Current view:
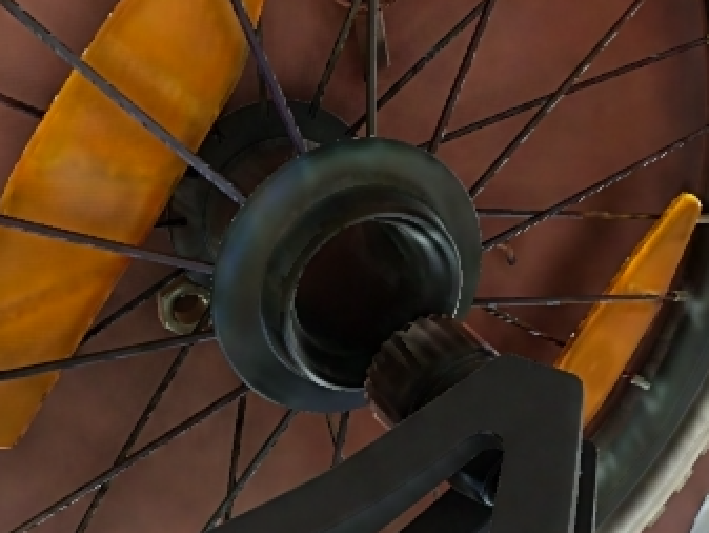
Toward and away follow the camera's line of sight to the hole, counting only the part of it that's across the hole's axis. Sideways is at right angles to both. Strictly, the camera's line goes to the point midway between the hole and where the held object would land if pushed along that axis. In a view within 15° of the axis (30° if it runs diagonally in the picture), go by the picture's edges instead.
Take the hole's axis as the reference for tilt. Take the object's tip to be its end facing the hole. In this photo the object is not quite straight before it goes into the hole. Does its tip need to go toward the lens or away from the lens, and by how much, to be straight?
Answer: Away from the lens, 11°
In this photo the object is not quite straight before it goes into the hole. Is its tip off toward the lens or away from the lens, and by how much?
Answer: Toward the lens, 11°
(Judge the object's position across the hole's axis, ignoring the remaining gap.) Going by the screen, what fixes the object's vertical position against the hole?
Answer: Bring it higher
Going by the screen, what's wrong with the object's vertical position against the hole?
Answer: It's low
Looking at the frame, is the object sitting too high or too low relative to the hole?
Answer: Too low
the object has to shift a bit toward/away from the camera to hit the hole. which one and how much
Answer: toward, 9.3 mm
